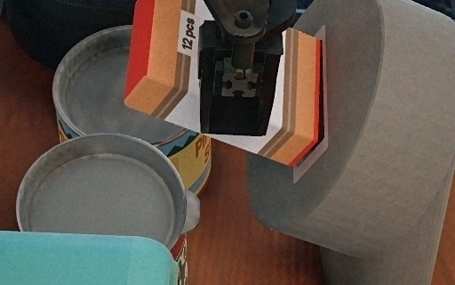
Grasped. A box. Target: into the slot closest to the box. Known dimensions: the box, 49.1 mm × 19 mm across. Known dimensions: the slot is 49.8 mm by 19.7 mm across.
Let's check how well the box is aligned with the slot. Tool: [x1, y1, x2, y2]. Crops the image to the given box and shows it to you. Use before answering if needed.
[110, 0, 380, 270]
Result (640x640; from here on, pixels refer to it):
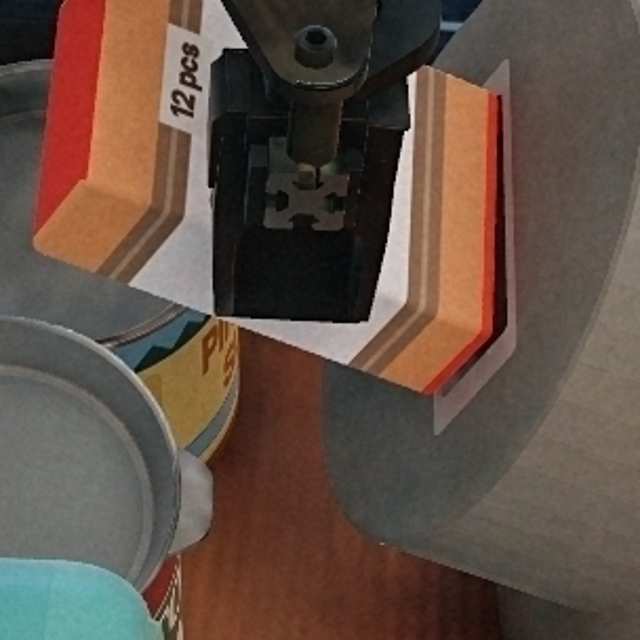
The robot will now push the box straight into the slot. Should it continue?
Not yet. Roll the box 4° anticlockwise, as seen from its back end. Then push it straight in.
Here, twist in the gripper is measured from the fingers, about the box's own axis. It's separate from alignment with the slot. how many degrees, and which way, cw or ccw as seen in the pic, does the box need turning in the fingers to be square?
9° ccw
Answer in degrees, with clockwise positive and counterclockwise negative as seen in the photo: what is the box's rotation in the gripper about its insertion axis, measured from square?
+9°
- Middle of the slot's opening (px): (472, 243)
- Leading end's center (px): (467, 244)
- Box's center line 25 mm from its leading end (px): (332, 192)
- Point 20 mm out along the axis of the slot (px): (363, 202)
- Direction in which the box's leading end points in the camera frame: [0.87, 0.32, 0.38]
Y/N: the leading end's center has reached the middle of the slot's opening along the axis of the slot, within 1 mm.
Yes
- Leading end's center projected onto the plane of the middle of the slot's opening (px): (470, 245)
